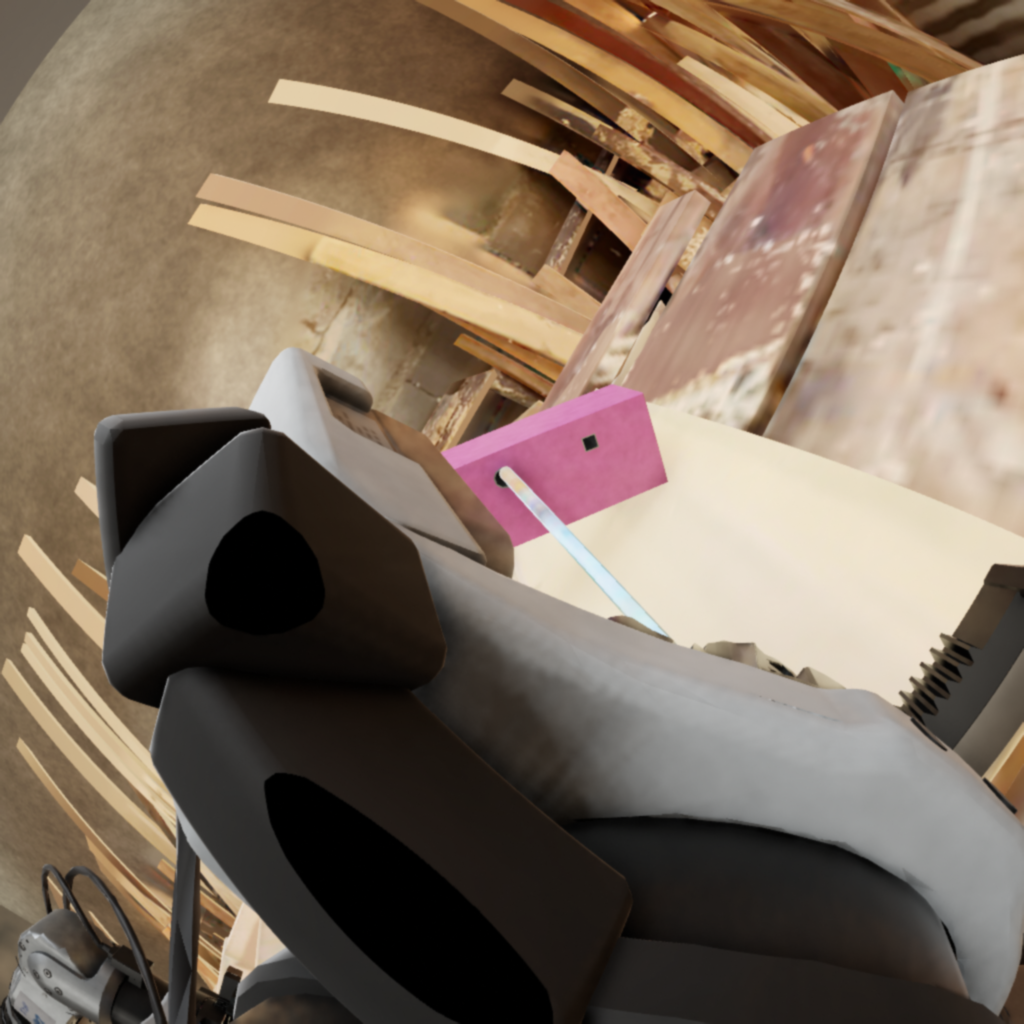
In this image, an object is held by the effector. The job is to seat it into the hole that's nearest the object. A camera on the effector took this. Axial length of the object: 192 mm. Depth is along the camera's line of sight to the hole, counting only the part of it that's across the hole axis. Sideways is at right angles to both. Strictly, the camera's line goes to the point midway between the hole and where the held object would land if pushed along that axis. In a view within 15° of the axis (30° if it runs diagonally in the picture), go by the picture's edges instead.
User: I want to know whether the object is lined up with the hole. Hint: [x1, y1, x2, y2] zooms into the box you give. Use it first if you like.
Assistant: [460, 420, 560, 520]
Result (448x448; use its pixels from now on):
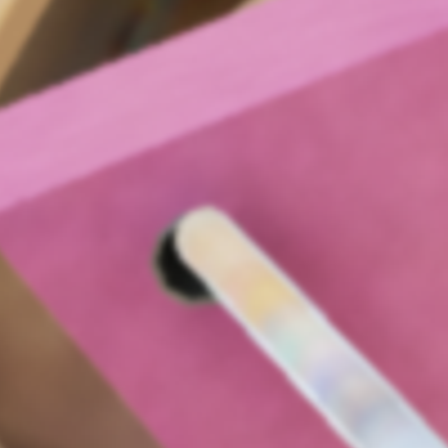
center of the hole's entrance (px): (200, 258)
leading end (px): (198, 230)
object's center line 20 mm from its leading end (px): (264, 300)
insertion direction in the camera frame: [-0.17, -0.32, 0.93]
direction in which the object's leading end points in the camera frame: [-0.34, -0.42, 0.84]
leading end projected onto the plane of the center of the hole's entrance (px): (196, 227)
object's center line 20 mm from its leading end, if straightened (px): (228, 280)
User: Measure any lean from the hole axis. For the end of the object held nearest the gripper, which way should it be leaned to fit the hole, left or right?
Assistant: left
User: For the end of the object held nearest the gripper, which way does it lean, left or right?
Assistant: right
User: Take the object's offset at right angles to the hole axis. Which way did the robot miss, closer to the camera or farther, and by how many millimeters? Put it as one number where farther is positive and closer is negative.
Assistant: -3.4 mm
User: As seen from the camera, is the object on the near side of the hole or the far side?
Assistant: near
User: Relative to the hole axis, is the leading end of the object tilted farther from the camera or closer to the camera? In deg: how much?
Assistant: 11° closer
